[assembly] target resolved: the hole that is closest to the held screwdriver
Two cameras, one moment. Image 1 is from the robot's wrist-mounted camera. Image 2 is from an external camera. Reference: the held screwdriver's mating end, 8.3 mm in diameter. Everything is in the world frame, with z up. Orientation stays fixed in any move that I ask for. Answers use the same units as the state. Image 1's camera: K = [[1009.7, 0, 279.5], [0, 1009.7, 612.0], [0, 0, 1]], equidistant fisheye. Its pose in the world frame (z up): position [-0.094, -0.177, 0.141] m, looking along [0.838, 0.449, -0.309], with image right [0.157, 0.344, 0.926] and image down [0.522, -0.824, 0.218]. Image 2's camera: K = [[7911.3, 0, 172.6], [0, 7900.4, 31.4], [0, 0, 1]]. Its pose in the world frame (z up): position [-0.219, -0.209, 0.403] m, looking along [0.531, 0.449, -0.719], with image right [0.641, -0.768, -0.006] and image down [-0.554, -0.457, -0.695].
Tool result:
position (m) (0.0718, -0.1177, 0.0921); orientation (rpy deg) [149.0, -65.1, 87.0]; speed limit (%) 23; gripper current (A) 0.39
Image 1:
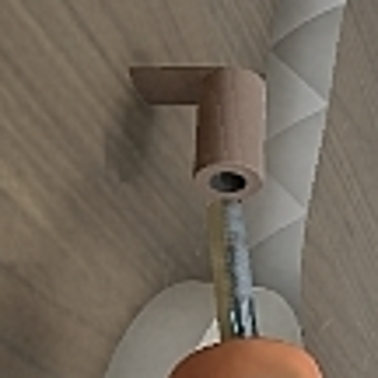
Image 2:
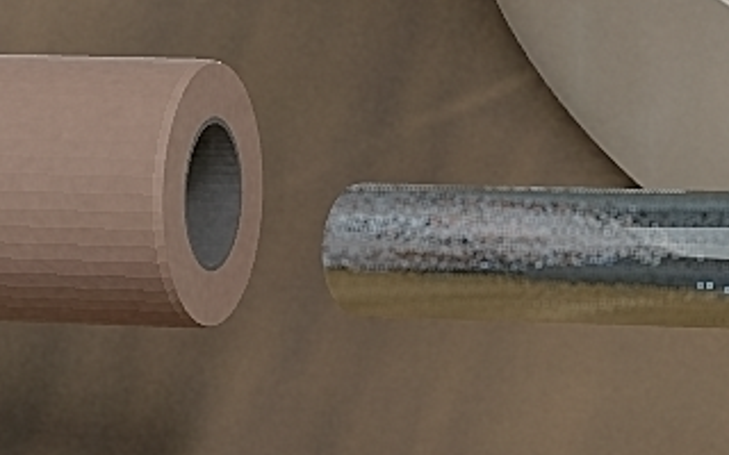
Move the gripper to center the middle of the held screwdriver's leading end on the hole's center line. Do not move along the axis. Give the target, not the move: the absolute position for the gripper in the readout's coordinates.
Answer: (0.0778, -0.1157, 0.0904)

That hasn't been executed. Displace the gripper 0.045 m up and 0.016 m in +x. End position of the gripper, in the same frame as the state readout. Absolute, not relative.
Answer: (0.0878, -0.1177, 0.1371)
